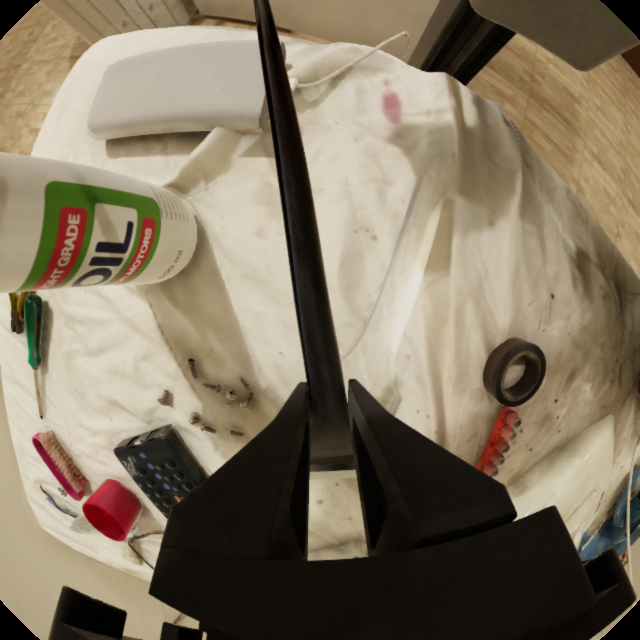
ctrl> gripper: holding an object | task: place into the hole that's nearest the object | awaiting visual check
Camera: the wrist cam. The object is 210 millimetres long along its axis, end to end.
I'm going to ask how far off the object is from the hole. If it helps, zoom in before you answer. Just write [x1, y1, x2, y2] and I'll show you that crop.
[210, 340, 410, 540]
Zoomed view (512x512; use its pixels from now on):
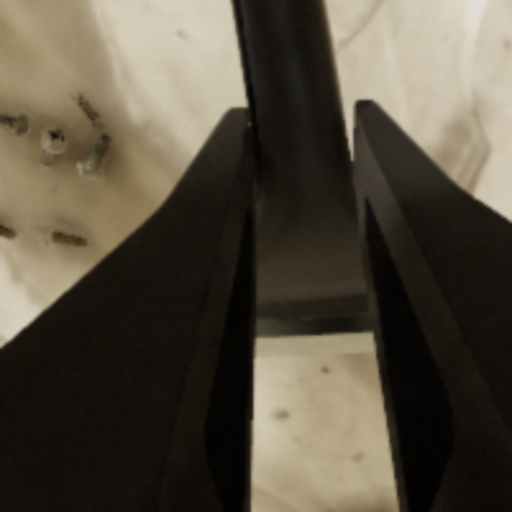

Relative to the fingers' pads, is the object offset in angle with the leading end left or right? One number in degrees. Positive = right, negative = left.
4

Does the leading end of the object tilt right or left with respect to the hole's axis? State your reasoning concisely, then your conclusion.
Leading end at (332, 312)
50 mm back along its center line: (320, 245)
If it were straight, that would be at (338, 243)
The difference has a component of 17.4 px left
At about 5.08 px/mm, that's 17.4 / 5.08 = 3.4 mm
Its rear end leans asin(3.4 / 50) = 4° that way, so its leading end points right
Answer: Right

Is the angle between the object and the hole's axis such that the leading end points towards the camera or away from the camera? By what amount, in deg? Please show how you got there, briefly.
Leading end at (332, 312)
50 mm back along its center line: (320, 245)
If it were straight, that would be at (338, 243)
The difference has a component of 4.4 px towards the camera
At about 4.64 px/mm, that's 4.4 / 4.64 = 0.9 mm
Its rear end leans asin(0.9 / 50) = 1° that way, so its leading end points away from the camera
Answer: Away, 1°

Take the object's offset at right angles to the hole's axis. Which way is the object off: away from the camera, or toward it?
toward

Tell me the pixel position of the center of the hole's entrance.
(361, 307)

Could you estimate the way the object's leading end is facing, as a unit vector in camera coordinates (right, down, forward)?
[0.11, 0.68, 0.72]

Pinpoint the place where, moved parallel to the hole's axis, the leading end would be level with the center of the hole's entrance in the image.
(332, 313)
